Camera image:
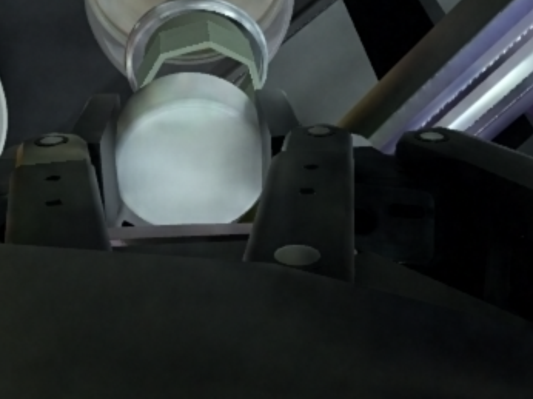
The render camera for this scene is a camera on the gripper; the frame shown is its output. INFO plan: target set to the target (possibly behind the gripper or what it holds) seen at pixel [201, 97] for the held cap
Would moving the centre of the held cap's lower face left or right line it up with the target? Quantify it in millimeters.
Right, 4 mm
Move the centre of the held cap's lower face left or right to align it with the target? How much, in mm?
Right, 4 mm
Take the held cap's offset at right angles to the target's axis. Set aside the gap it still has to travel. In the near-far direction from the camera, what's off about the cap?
It's too far from the camera.
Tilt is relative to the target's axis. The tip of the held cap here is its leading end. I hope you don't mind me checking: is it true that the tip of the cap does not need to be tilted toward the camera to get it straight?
No
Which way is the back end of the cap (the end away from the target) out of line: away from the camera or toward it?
Toward it
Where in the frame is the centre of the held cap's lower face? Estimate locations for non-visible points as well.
[189, 139]
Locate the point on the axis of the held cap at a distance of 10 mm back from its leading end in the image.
[190, 163]
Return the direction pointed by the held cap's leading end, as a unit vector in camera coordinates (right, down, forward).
[-0.08, -0.55, 0.83]
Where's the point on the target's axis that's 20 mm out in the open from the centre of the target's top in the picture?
[207, 149]
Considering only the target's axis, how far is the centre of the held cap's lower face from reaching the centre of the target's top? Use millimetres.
4 mm
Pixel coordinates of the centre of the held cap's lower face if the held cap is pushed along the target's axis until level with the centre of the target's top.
[188, 129]
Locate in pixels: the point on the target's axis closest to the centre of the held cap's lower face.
[202, 107]
